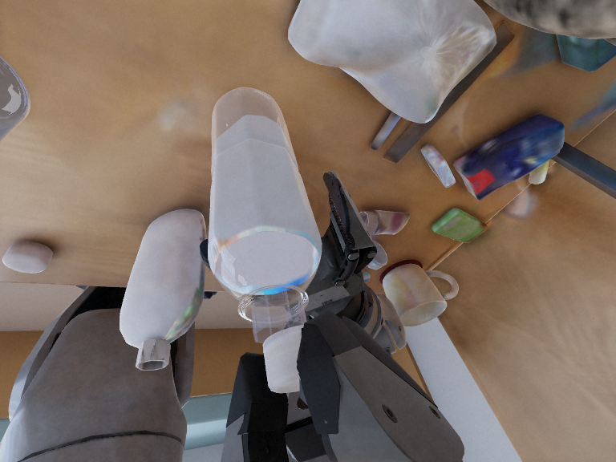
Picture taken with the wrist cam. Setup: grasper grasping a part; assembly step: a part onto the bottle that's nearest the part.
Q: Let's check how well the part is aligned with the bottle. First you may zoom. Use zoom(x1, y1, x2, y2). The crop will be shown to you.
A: zoom(220, 250, 370, 400)
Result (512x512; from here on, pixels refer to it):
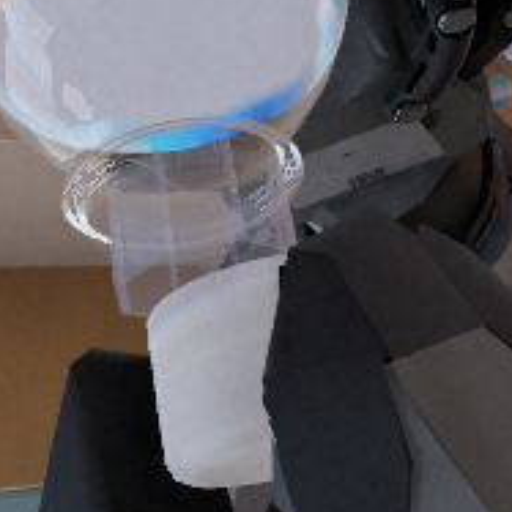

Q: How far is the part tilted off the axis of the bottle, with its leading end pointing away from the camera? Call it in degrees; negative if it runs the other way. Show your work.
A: Leading end at [267, 299]
10 mm back along its center line: [283, 385]
If it were straight, that would be at [283, 383]
The difference has a component of 1.8 px away from the camera
At about 2.74 px/mm, that's 1.8 / 2.74 = 0.7 mm
Its rear end leans asin(0.7 / 10) = 4° that way, so its leading end points towards the camera
Answer: -4

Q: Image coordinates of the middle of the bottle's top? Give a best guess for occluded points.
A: [209, 281]

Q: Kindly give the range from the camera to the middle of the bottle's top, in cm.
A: 12.6 cm

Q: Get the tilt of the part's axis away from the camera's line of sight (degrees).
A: 73°

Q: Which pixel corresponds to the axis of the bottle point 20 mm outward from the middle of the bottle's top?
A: [234, 454]

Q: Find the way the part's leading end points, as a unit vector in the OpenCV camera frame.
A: [-0.21, -0.76, 0.61]

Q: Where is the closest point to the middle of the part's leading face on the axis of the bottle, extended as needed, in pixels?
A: [213, 311]

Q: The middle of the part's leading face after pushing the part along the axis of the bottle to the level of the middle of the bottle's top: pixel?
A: [262, 270]

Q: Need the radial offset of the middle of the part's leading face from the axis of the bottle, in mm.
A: 6.8 mm
